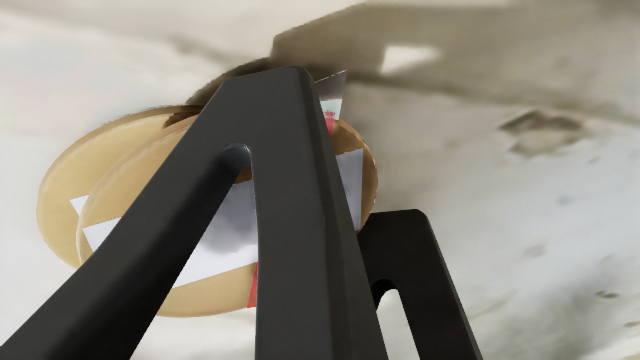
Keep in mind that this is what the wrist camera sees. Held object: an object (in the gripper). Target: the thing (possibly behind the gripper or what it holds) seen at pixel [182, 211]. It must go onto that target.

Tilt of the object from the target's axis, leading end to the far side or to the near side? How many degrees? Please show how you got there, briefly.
If it were straight, the object would be seen about 54° from end-on
It's seen about 52° from end-on
Its tail end leans 54 - 52 = 2° to the near side, so its leading end points to the far side
Final answer: Far side, 2°
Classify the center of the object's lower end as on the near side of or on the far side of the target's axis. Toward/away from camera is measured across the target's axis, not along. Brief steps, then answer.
Leading end at (234, 219), target at (182, 211)
Gap along the axis ≈ 12.1 mm
Pushed straight on, it lands at (223, 170)
Its miss has a component of 33.9 px to the near side
Scale that way ≈ 3.17 px/mm
Offset = 33.9 / 3.17 = 10.7 mm
Final answer: Near side
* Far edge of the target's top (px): (198, 284)
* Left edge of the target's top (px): (40, 238)
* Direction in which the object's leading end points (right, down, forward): [-0.34, -0.71, 0.62]
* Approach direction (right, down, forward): [-0.24, -0.76, 0.61]
